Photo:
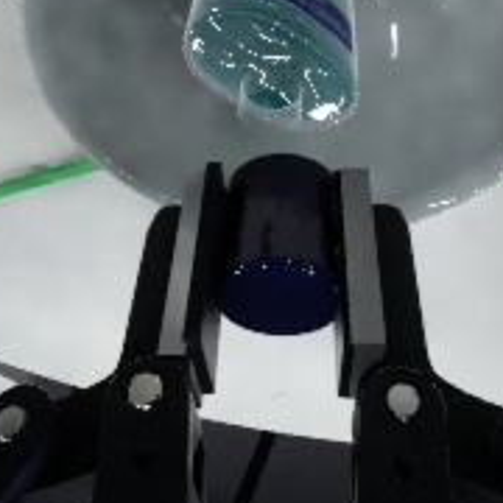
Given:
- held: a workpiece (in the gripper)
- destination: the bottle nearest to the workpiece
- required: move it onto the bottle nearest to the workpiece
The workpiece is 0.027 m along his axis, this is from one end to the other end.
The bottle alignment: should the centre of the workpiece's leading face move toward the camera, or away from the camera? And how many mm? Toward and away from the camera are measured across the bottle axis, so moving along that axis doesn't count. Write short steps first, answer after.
Leading end at (283, 192), bottle at (271, 88)
Gap along the axis ≈ 32.2 mm
Pushed straight on, it lands at (289, 90)
Its miss has a component of 0.7 px away from the camera
Scale that way ≈ 2.93 px/mm
Offset = 0.7 / 2.93 = 0.2 mm
=> toward, 0.2 mm

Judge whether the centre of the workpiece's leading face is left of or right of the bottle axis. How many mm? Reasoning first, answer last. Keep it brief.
Leading end at (283, 192), bottle at (271, 88)
Gap along the axis ≈ 32.2 mm
Pushed straight on, it lands at (289, 90)
Its miss has a component of 18.4 px right
Scale that way ≈ 3.98 px/mm
Offset = 18.4 / 3.98 = 4.6 mm
=> right, 4.6 mm

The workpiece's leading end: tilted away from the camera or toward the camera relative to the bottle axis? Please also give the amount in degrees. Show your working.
If it were straight, the workpiece would be seen about 52° from end-on
It's seen about 48° from end-on
Its tail end leans 52 - 48 = 4° toward the camera, so its leading end points away from the camera
=> away, 4°
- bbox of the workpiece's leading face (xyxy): [227, 152, 339, 227]
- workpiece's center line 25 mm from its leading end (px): (279, 295)
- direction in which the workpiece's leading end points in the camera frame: [0.04, -0.64, 0.77]
